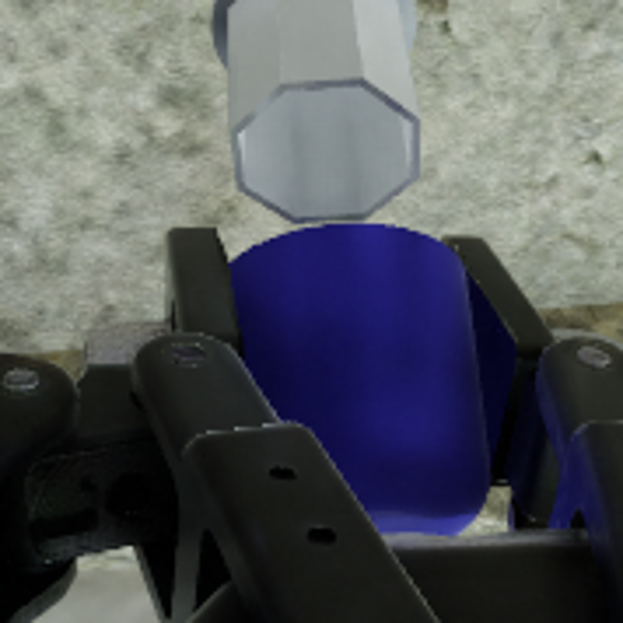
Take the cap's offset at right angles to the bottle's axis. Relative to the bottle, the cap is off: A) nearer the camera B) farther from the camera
B
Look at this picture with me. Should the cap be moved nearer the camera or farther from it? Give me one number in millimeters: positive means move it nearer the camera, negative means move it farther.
+7 mm
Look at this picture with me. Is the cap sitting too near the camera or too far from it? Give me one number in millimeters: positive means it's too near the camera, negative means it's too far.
-7 mm
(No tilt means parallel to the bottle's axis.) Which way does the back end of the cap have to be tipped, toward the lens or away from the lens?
Toward the lens
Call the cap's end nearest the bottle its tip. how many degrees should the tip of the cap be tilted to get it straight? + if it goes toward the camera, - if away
-12.6°
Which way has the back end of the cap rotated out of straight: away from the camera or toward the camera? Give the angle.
Away from the camera, 12.6°
